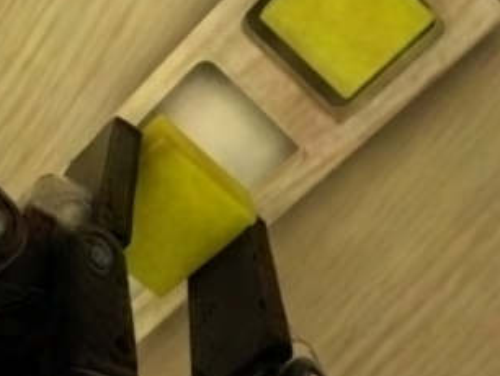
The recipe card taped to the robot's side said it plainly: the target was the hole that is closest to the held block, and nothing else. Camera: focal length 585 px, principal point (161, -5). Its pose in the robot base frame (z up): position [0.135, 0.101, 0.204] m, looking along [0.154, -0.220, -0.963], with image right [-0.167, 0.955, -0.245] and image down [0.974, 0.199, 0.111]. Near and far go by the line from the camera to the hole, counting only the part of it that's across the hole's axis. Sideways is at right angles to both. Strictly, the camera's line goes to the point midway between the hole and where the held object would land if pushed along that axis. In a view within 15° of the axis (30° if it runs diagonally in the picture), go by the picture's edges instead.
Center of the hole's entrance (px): (209, 149)
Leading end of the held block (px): (159, 193)
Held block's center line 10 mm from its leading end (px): (161, 221)
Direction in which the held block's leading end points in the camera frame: [-0.04, -0.31, 0.95]
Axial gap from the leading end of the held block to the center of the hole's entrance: 29 mm
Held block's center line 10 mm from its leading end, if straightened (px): (148, 212)
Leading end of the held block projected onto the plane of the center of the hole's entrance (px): (184, 149)

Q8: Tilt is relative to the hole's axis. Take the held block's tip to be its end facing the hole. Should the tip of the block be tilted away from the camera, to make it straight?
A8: Yes

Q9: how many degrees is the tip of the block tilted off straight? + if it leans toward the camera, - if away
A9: +4°

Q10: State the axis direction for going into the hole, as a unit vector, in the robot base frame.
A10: [0.00, 0.00, -1.00]

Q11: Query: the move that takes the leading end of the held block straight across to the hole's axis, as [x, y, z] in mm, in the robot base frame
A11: [-1.9, 7.1, 0.0]

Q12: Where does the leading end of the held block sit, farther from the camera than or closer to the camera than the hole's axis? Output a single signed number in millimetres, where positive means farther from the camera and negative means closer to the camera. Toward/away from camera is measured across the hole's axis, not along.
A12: 4

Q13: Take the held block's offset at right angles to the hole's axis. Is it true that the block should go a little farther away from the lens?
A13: No

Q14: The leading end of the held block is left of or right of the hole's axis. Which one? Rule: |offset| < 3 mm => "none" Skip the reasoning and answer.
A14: Left

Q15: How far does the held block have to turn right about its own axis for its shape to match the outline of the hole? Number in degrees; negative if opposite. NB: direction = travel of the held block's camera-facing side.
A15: -4

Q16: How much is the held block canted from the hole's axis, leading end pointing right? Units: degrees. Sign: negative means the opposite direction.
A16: -19

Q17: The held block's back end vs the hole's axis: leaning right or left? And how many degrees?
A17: Right, 19°
